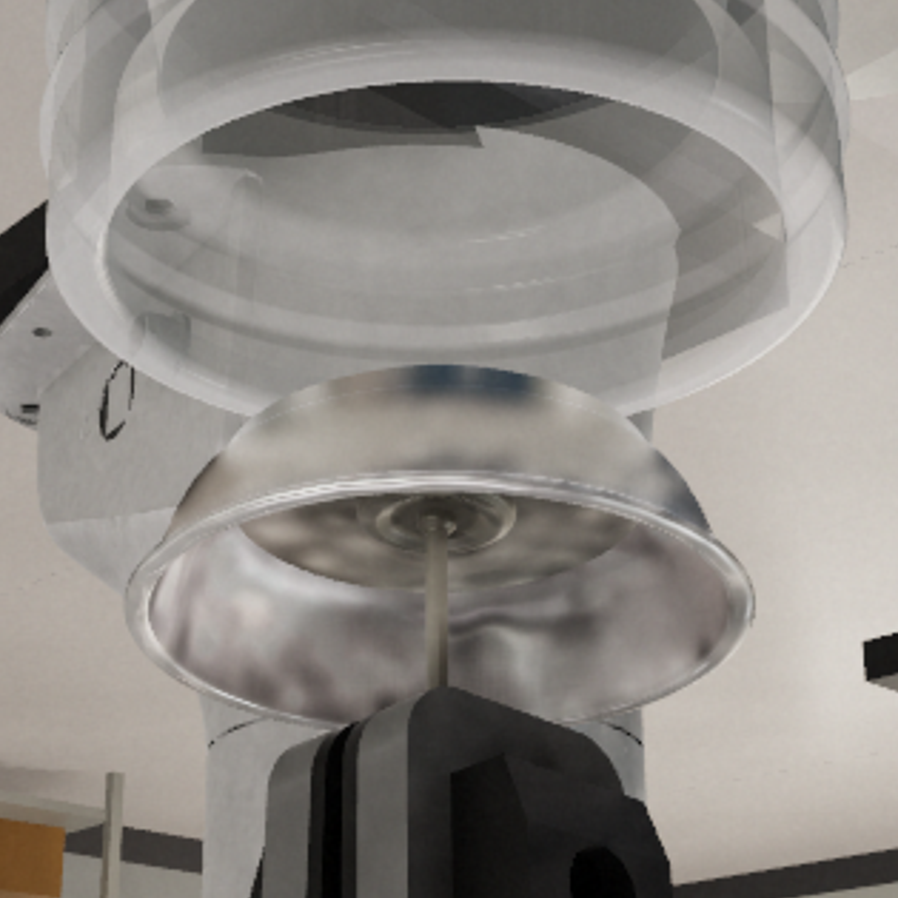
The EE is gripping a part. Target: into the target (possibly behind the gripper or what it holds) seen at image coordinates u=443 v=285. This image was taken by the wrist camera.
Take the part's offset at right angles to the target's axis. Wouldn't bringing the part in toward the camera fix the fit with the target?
Yes
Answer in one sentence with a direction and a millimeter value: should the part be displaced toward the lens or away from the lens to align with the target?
It should be displaced 5.2 mm toward the lens.
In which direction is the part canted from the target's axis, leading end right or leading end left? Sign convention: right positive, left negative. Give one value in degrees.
0.0
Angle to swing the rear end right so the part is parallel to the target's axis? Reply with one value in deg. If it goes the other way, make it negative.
0.0
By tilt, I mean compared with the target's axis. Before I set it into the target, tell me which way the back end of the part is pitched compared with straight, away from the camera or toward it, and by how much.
Toward the camera by 5.9°
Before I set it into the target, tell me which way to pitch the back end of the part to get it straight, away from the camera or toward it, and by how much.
Away from the camera by 5.9°
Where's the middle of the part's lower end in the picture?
(436, 458)
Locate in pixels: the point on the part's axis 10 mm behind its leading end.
(436, 572)
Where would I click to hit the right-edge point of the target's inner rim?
(787, 280)
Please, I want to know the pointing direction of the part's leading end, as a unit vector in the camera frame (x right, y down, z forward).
[0.02, -0.91, 0.42]
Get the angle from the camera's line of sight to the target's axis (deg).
61.4
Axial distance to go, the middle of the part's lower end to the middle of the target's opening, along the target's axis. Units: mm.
12.5 mm
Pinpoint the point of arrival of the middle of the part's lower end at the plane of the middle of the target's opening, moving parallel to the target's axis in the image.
(435, 316)
